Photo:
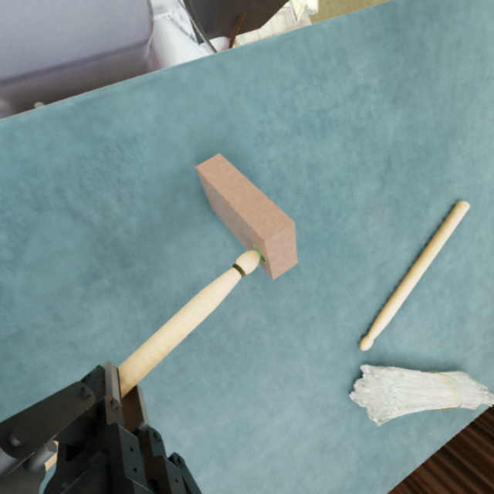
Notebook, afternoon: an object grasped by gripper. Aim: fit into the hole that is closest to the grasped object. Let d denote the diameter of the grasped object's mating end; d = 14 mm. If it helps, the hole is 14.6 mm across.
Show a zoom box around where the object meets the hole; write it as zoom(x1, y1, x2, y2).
zoom(190, 210, 300, 320)
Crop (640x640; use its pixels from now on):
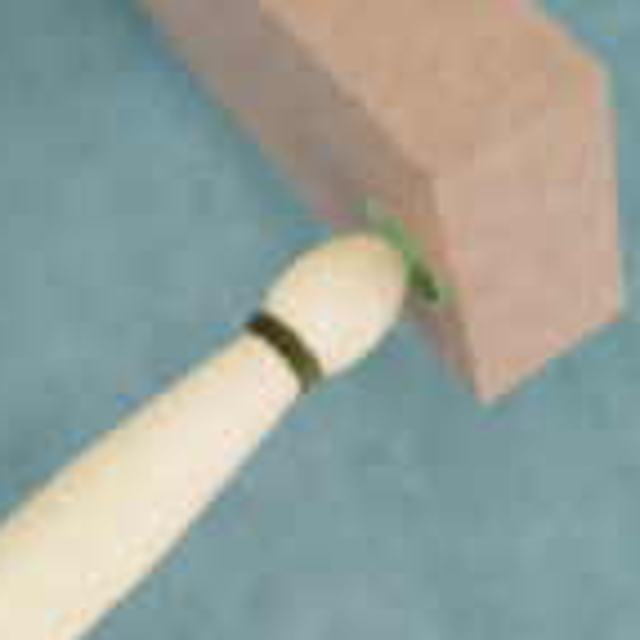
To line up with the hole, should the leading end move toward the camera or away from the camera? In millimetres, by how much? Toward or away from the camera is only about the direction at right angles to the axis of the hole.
Unclear from this view: somewhere between 10.0 mm toward and 1.0 mm away. I'd look again from closer, or from another side.
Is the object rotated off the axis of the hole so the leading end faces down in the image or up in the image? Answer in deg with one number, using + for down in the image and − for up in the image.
-9.4
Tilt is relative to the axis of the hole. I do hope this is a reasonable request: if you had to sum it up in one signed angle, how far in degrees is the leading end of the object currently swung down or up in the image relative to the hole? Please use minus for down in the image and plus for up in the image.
+9.4°
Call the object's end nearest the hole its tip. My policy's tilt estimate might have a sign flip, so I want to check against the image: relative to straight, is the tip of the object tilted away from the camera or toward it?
The tip is tilted away from the camera.
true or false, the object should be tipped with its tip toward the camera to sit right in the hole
true
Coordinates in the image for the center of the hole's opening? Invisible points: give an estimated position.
[404, 256]
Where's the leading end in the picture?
[392, 249]
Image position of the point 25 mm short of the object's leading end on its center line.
[249, 384]
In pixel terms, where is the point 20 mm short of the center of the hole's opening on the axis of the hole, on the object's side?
[271, 344]
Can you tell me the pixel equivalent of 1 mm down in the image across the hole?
8.0
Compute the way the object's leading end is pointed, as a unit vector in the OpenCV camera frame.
[0.70, -0.64, 0.31]
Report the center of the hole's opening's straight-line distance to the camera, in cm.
21.8 cm
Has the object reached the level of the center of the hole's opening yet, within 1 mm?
Yes
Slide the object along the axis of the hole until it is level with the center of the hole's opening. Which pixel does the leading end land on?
[396, 246]
